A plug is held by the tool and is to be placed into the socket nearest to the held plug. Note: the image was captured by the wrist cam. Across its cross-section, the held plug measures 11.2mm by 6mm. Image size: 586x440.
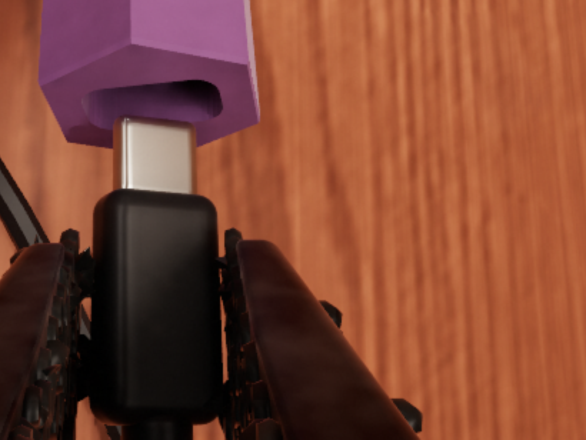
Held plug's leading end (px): x=155, y=118
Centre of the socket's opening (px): x=152, y=105
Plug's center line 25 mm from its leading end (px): x=157, y=412
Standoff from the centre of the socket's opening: 1.4 mm
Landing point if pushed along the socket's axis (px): x=154, y=105
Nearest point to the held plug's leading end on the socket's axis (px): x=152, y=118
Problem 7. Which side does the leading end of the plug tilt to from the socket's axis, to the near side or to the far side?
Near side
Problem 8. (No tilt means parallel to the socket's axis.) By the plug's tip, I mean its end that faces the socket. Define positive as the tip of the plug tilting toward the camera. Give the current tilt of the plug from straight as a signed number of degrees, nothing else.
13
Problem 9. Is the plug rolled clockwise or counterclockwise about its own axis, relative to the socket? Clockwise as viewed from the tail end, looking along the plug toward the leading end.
Clockwise
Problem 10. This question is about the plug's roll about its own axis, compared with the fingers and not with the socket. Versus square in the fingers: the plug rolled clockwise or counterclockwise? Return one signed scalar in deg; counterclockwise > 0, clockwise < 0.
-25
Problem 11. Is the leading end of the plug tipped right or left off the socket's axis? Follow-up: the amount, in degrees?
Right, 1°
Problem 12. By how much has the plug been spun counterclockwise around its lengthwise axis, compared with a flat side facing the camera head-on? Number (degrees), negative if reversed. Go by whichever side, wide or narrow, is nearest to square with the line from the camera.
-24
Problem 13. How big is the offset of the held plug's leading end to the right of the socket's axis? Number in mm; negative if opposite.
0.2
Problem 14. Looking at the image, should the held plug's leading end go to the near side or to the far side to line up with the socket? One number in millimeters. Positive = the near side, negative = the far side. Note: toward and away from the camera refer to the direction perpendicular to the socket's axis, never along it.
0.0
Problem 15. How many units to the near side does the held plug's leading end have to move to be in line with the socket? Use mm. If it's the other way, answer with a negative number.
0.0
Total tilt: 13°
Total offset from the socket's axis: 0.2 mm
